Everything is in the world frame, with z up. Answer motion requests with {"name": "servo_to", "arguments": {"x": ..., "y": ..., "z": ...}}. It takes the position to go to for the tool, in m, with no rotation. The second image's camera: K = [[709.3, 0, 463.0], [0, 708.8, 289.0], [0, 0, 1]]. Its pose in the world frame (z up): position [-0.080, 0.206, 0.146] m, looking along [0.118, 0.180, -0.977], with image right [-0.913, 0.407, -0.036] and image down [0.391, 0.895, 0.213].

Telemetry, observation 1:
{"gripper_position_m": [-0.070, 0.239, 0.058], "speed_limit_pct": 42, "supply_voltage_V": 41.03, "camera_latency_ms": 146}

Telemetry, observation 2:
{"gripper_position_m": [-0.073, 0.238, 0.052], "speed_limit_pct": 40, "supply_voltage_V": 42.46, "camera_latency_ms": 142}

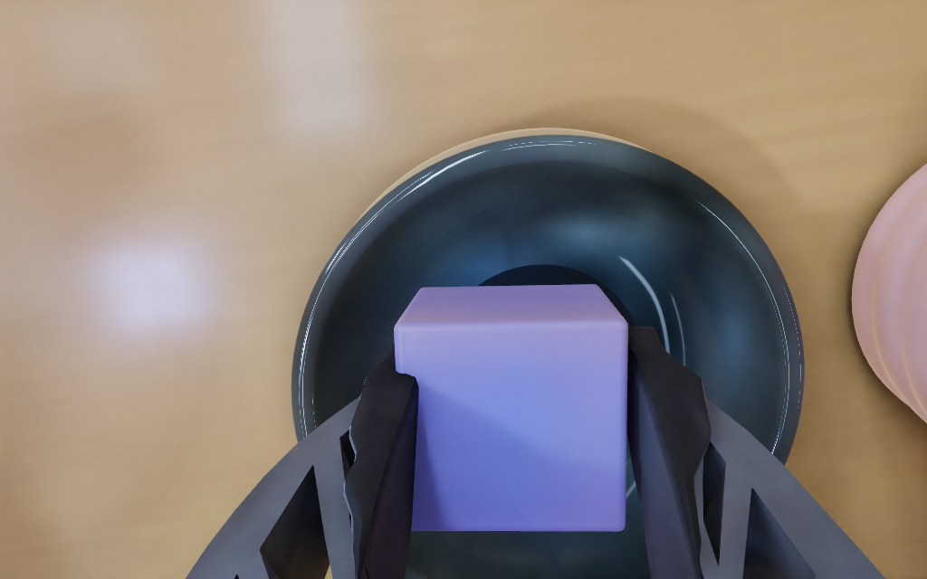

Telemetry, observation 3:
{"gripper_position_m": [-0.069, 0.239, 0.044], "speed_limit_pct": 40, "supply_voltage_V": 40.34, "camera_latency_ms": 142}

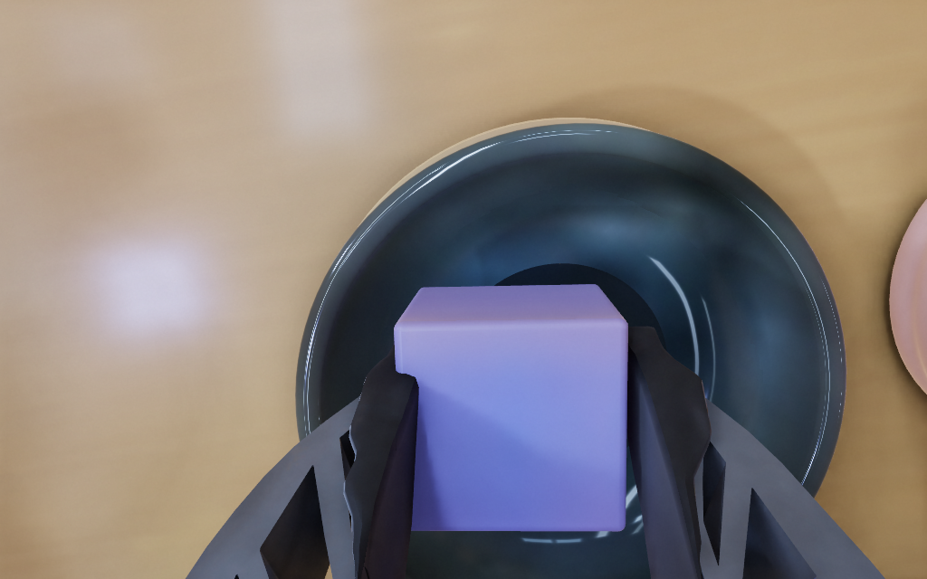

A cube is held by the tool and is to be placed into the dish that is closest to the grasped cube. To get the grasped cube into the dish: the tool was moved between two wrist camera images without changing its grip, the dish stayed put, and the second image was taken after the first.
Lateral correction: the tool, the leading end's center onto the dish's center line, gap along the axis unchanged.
{"name": "servo_to", "arguments": {"x": -0.076, "y": 0.250, "z": 0.044}}
